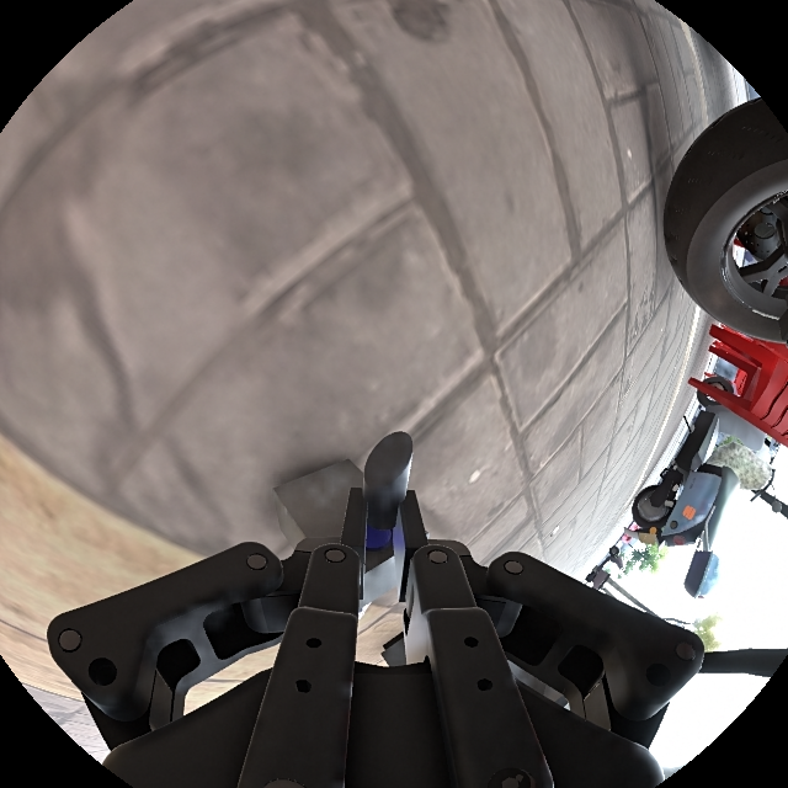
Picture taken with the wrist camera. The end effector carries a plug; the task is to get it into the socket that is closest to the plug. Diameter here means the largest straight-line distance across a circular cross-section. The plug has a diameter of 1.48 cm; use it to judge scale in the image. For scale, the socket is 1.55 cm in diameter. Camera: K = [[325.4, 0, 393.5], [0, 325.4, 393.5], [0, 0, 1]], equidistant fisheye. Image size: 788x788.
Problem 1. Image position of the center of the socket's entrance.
(371, 532)
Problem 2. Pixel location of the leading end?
(381, 518)
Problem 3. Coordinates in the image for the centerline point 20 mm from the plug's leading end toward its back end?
(385, 479)
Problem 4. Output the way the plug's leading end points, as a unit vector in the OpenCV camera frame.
[-0.09, 0.88, 0.47]
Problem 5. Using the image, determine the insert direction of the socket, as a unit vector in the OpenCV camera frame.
[-0.10, 0.88, 0.47]
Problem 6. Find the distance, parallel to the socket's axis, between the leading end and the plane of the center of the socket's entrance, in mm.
12.1 mm
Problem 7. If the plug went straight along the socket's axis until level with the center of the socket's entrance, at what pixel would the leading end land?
(379, 536)
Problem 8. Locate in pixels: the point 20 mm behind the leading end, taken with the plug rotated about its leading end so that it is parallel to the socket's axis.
(385, 480)
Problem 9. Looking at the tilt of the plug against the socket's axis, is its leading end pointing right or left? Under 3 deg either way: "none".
none
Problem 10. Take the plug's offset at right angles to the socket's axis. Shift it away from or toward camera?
Away
